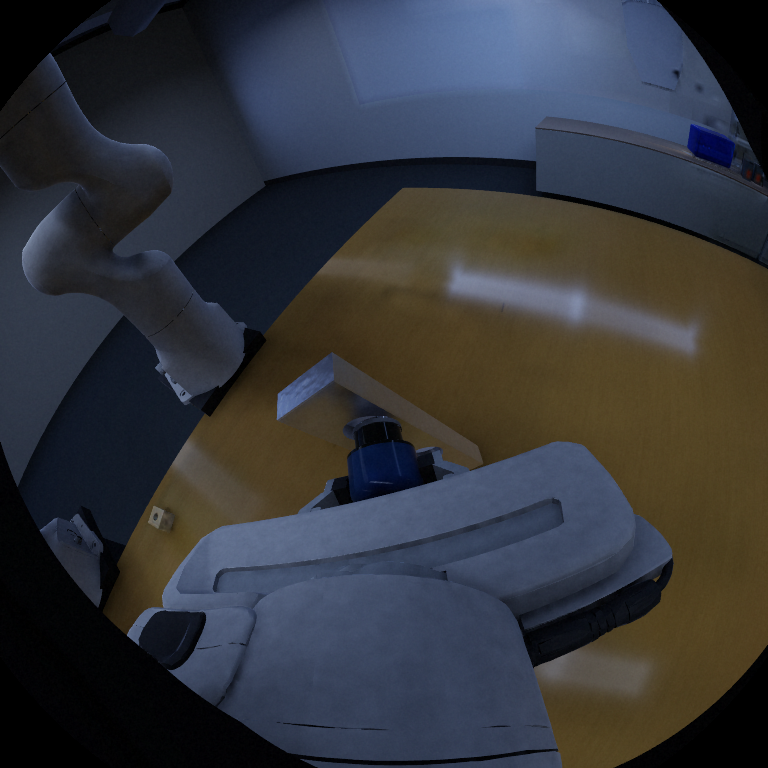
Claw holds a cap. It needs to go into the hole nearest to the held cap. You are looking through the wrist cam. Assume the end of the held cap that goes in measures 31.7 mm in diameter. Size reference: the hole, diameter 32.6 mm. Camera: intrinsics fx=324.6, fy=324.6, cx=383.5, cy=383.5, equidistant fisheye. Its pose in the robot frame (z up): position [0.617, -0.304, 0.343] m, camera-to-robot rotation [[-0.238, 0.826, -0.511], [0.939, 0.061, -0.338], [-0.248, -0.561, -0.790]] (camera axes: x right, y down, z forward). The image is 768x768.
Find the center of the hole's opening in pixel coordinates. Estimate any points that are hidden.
[366, 429]
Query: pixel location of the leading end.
[376, 427]
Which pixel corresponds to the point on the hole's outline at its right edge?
[390, 425]
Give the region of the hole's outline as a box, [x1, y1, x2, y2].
[342, 416, 389, 440]
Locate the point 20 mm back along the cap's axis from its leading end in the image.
[381, 455]
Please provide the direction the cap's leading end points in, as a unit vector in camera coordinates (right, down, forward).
[-0.16, -0.80, 0.58]
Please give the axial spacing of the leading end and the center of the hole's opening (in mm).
6.2
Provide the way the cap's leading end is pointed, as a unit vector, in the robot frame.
[-0.92, -0.39, 0.02]
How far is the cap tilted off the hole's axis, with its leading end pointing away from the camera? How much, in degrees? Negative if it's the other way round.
-1
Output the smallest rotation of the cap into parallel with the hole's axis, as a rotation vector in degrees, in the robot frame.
[1, -1, 0]
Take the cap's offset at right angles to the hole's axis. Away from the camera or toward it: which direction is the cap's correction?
Away from the camera.
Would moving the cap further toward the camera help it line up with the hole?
No
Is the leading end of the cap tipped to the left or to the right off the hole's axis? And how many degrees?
0°
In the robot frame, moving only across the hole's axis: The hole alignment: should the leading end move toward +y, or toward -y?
-y
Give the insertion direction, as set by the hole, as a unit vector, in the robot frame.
[-0.92, -0.40, 0.00]
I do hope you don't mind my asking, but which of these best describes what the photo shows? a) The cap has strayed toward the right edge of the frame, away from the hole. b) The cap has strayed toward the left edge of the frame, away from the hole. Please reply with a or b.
a
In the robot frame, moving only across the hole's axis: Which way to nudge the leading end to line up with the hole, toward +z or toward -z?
-z
